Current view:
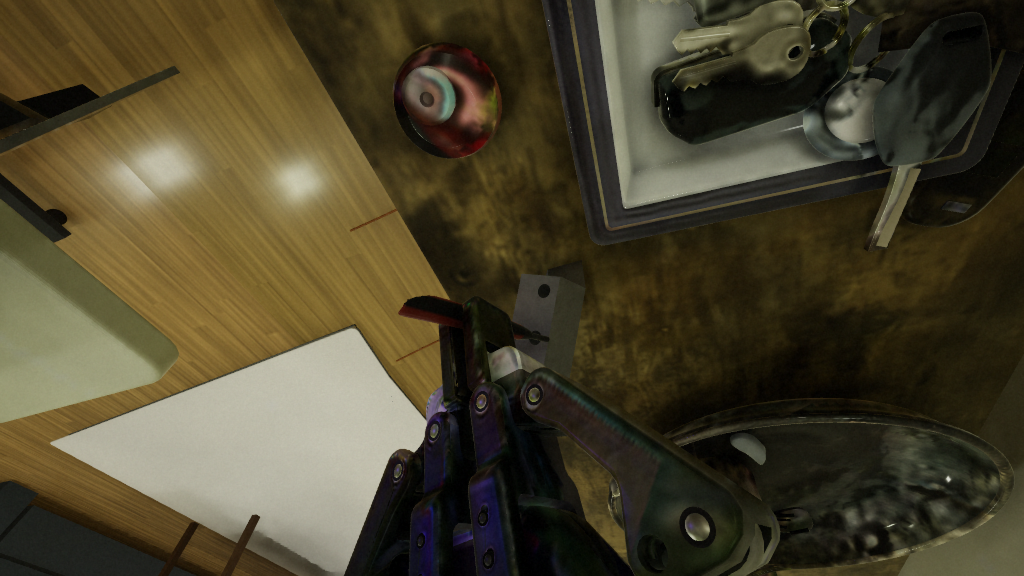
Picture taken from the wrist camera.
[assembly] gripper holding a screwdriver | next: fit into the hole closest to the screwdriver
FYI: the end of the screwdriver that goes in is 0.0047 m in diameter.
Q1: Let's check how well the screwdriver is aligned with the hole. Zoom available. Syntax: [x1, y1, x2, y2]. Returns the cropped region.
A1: [490, 290, 590, 390]
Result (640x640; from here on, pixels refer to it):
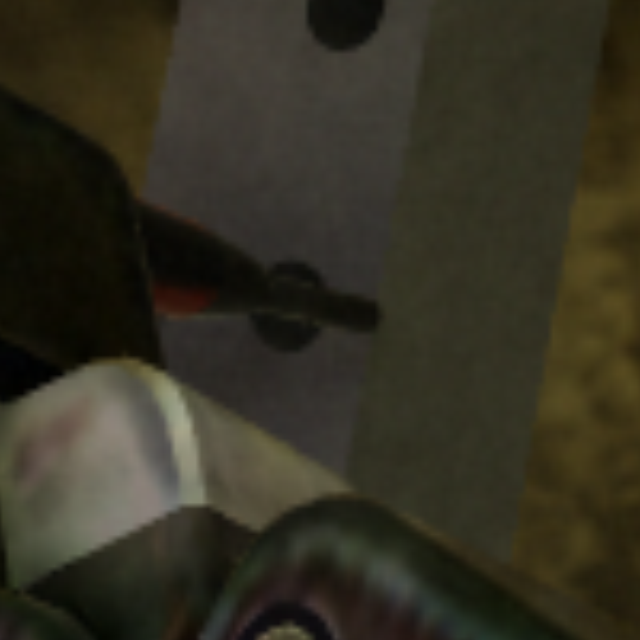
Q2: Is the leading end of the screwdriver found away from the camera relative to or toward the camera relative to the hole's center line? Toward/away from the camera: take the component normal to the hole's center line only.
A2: toward
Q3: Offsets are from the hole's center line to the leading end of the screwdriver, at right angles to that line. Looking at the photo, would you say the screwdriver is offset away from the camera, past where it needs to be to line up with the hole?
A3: No
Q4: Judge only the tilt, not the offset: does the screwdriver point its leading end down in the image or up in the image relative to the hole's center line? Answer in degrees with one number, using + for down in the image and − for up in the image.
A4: 1
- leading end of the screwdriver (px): (365, 316)
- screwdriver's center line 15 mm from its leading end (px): (257, 290)
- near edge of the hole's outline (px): (327, 314)
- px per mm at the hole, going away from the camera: 10.8
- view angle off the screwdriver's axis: 32°
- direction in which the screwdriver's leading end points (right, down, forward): [0.58, 0.22, 0.78]
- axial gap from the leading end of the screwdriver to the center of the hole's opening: 0.0 mm
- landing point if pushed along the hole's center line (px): (365, 316)
